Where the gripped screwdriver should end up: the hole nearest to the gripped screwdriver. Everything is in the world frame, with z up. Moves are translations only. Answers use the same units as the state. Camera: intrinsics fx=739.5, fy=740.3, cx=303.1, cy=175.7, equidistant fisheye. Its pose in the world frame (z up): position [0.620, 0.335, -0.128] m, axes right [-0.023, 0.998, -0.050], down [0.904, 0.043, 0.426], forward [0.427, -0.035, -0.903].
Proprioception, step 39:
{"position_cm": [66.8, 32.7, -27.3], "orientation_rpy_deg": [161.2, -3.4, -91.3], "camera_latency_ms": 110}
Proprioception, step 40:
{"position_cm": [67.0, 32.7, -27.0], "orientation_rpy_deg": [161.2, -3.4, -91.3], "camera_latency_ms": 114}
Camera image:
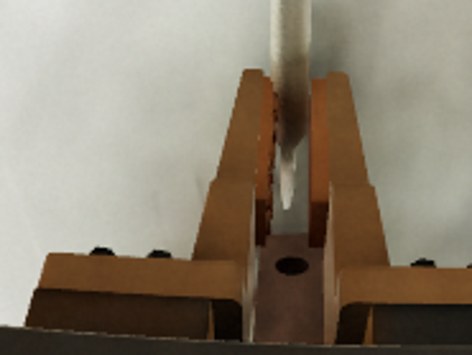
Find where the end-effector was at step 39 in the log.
[66.8, 32.7, -27.3]

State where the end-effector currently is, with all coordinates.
[67.0, 32.7, -27.0]
